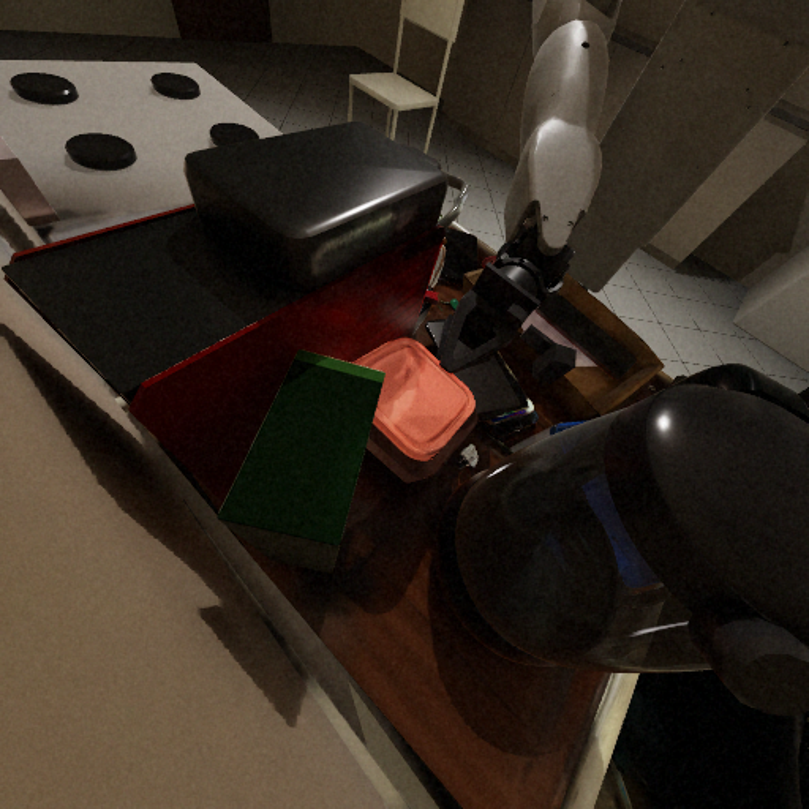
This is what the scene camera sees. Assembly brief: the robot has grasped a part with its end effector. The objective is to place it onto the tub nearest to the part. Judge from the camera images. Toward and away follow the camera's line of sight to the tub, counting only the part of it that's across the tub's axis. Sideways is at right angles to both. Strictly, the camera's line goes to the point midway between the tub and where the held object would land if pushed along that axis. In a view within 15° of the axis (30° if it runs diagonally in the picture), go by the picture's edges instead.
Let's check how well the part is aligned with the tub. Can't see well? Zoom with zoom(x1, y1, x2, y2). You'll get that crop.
zoom(240, 270, 520, 550)
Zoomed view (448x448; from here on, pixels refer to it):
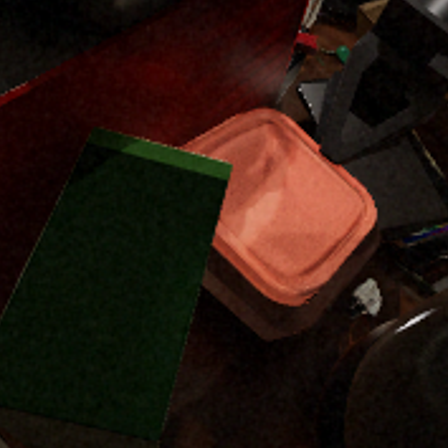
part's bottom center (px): (274, 198)
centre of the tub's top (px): (283, 230)
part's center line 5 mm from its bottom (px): (278, 192)
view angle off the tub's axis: 33°
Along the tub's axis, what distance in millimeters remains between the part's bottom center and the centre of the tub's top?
Can't tell exactly at this size: roughly 7 to 39 mm. A closer look would settle it.
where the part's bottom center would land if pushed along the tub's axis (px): (267, 214)
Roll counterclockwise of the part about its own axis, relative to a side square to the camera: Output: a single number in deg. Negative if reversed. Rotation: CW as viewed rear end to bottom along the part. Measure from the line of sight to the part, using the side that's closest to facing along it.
-9
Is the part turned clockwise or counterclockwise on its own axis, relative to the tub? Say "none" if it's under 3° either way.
none
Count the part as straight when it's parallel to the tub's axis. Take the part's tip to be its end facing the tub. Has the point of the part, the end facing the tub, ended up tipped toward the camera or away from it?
Toward the camera
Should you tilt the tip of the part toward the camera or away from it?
away
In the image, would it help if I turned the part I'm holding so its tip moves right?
Yes
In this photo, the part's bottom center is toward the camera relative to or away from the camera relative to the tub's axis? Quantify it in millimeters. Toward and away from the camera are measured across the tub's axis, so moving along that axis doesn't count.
6.1 mm away
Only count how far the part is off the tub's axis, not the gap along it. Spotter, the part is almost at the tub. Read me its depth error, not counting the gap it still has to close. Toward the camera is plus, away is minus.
-6.1 mm
